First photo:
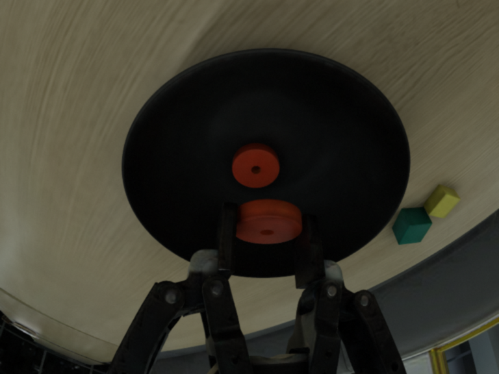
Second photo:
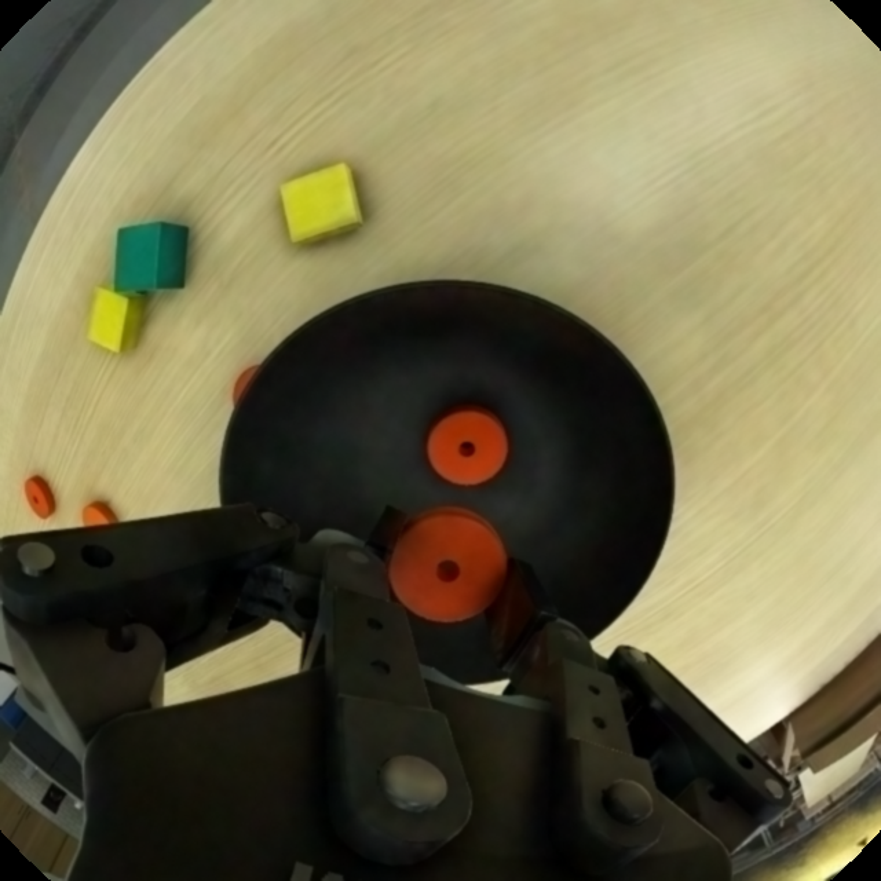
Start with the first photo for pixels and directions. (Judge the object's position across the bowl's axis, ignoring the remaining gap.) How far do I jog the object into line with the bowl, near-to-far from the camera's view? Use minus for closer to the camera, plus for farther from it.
+1 mm
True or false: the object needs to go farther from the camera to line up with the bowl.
True
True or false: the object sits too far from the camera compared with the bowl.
False
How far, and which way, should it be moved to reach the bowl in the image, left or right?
1 mm right
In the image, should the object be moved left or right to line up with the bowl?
Right
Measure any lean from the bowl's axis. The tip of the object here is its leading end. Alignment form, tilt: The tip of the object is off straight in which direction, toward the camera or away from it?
The tip is off straight by 16° toward the camera.
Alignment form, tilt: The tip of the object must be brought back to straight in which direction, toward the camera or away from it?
The tip must be brought back 16° away from the camera.
